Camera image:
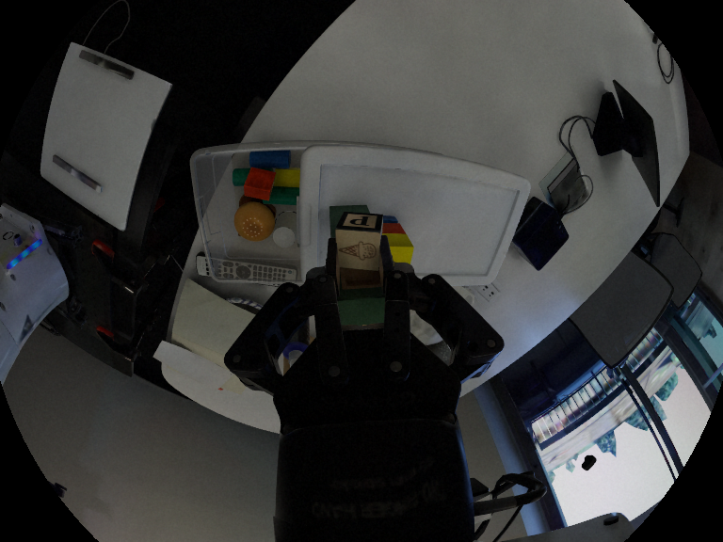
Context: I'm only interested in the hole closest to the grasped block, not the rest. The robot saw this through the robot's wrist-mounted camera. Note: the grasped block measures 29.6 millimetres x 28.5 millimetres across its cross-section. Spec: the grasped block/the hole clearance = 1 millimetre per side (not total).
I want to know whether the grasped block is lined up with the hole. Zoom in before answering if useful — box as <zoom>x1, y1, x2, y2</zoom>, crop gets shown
<zoom>310, 210, 420, 320</zoom>
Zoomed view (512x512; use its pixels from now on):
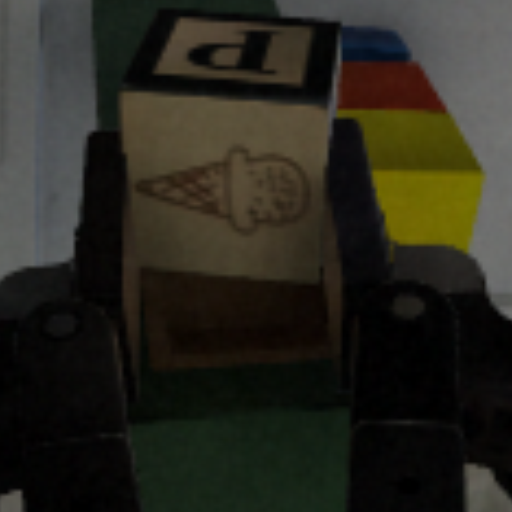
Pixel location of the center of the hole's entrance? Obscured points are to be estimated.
(257,293)
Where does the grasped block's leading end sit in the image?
(234,227)
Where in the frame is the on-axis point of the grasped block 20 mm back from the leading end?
(236,115)
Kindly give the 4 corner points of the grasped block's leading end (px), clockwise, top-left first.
(161,174), (333,190), (318,287), (124,268)
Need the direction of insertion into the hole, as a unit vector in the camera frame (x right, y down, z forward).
[-0.02, 0.82, 0.58]
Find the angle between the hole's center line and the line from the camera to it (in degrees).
54.3
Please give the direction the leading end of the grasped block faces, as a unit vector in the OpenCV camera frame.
[-0.02, 0.81, 0.58]
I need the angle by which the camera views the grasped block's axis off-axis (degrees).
57.0
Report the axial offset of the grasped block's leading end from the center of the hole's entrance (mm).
13.0
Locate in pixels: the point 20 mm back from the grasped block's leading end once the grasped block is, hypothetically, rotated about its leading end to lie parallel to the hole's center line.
(236,115)
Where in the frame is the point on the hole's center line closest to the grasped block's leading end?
(259,227)
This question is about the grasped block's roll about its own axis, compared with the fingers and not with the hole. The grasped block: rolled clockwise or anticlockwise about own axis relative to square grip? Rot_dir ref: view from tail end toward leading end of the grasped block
Clockwise
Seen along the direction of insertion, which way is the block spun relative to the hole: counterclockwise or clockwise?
It's spun clockwise.
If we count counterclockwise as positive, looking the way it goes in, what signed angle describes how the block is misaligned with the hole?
-15.7°
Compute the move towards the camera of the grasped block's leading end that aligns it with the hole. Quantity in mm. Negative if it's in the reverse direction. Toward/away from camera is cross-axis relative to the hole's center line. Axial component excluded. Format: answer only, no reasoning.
-0.2
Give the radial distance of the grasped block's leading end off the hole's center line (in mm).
4.0
